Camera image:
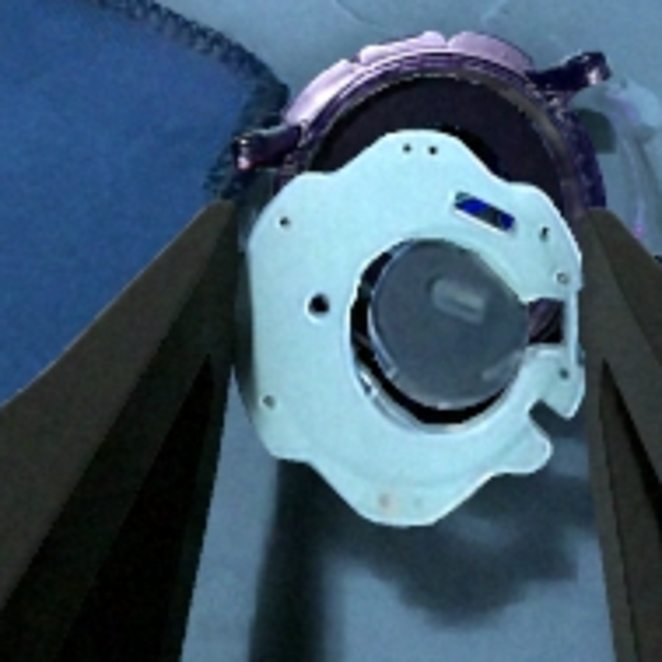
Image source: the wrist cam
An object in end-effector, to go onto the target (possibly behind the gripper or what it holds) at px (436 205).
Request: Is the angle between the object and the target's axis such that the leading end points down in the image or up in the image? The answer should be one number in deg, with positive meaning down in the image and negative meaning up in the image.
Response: -2
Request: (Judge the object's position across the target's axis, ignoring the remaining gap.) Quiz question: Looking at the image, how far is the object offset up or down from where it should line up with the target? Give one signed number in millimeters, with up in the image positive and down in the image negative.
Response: -11 mm
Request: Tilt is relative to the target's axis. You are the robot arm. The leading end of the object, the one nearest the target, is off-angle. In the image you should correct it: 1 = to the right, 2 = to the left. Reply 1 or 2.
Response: 2
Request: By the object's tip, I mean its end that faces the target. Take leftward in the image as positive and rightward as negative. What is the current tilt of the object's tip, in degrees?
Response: -9°
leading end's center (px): (411, 313)
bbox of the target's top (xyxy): [307, 76, 561, 346]
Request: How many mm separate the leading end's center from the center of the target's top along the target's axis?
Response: Hard to tell when looking along the axis: about 19 to 36 mm. A look from the side would help.
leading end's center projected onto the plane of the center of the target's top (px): (385, 289)
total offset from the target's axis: 14 mm
